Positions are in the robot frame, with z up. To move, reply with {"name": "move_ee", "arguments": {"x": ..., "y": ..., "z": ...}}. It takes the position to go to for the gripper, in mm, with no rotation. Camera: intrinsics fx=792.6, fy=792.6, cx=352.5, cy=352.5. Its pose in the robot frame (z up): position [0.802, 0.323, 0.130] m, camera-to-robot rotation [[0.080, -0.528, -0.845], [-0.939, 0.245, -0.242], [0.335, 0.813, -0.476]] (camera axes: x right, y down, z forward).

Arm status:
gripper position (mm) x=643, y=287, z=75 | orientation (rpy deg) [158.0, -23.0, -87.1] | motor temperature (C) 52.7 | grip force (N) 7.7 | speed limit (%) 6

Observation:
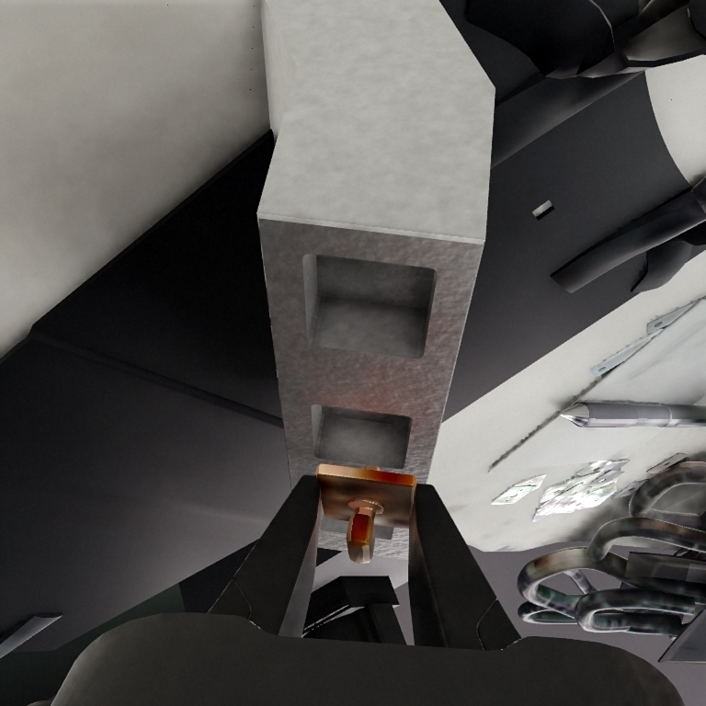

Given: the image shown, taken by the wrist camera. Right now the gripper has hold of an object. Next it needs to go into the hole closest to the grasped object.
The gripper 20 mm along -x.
{"name": "move_ee", "arguments": {"x": 623, "y": 287, "z": 75}}
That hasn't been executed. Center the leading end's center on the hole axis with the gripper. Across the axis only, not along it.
{"name": "move_ee", "arguments": {"x": 643, "y": 290, "z": 73}}
